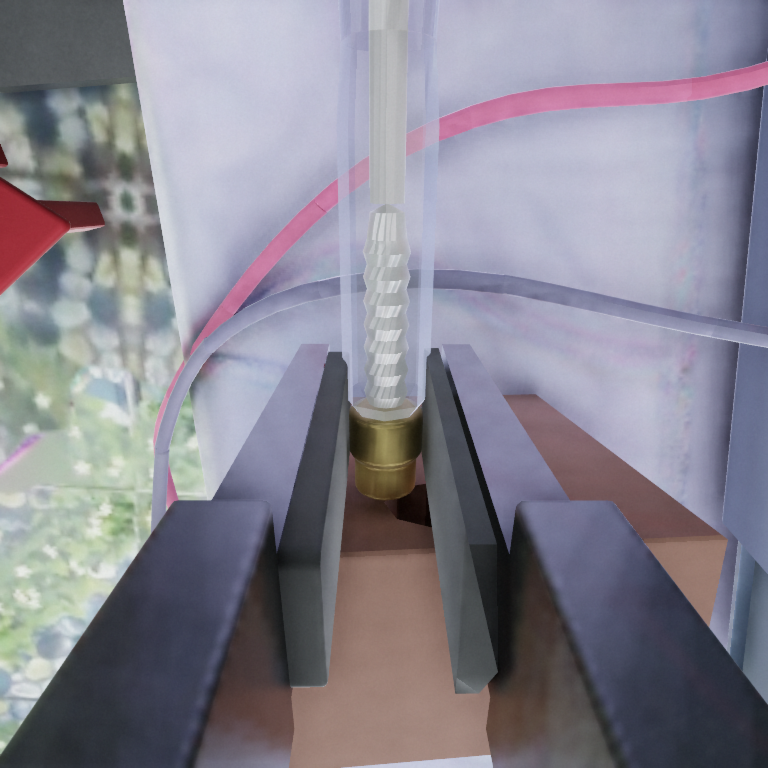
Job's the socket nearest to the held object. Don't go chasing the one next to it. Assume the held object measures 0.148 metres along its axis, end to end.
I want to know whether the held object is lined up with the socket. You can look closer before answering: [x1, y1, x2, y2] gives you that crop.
[190, 180, 620, 610]
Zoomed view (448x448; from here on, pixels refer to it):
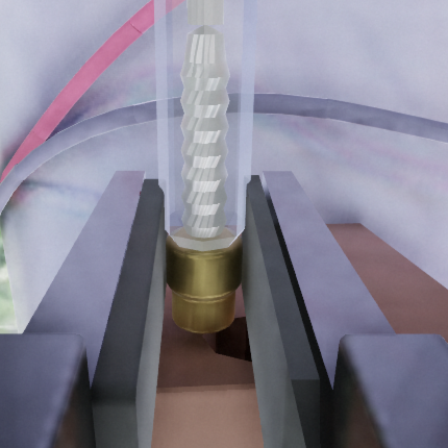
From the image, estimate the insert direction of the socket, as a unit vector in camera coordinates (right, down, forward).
[-0.01, 0.96, 0.27]
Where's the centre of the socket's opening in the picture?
[248, 337]
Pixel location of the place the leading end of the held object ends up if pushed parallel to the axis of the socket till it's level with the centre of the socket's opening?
[203, 334]
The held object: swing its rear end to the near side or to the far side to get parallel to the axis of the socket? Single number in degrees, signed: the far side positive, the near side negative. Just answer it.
6
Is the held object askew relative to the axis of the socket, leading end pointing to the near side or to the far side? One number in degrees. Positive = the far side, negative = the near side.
6
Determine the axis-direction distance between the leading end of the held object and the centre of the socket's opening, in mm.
2 mm
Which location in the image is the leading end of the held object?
[203, 320]
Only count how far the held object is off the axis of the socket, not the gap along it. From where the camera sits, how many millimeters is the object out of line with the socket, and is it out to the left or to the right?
7 mm, to the left
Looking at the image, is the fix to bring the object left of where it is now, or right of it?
The fix is to bring it right.
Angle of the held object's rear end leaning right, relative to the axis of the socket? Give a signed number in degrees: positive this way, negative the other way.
0
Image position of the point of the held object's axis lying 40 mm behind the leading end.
[205, 34]
